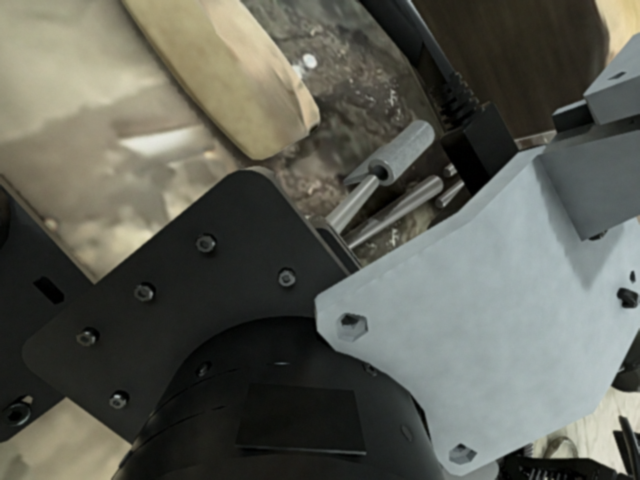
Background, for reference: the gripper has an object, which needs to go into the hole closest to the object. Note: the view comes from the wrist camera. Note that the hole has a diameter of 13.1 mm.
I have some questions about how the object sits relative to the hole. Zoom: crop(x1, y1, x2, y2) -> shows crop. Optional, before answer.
crop(320, 120, 420, 220)
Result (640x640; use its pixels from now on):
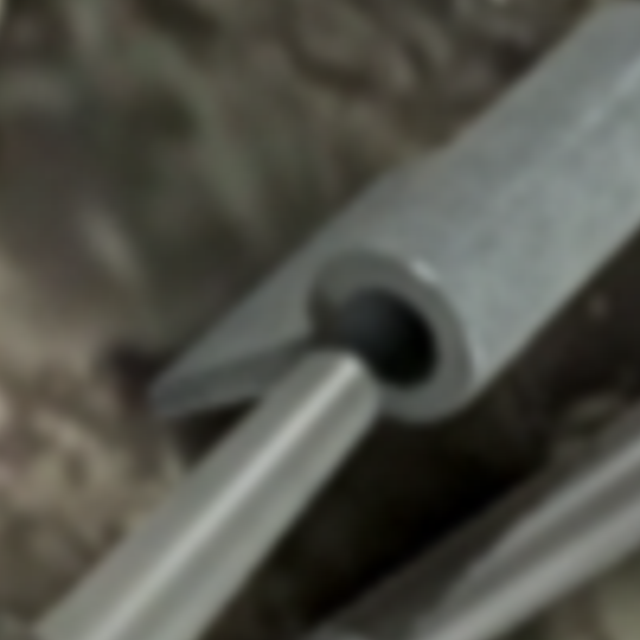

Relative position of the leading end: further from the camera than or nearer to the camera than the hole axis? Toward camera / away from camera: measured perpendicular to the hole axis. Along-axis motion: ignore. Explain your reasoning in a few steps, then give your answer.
Leading end at (341,385), hole at (388,338)
Gap along the axis ≈ 4.7 mm
Pushed straight in, it lands at (365,362)
Its miss has a component of 33.2 px further from the camera
Scale that way ≈ 5.92 px/mm
Offset = 33.2 / 5.92 = 5.6 mm
So: further

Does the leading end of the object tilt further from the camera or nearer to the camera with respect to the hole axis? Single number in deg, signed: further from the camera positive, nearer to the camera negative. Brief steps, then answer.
Leading end at (341,385)
30 mm back along its center line: (203,539)
If it were straight, that would be at (179,543)
The difference has a component of 17.5 px nearer to the camera
At about 5.04 px/mm, that's 17.5 / 5.04 = 3.5 mm
Its back end leans asin(3.5 / 30) = 7° that way, so its leading end points further from the camera
So: +7

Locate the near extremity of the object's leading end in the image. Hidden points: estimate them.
(366,361)

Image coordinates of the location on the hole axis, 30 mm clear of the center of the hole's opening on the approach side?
(226,496)
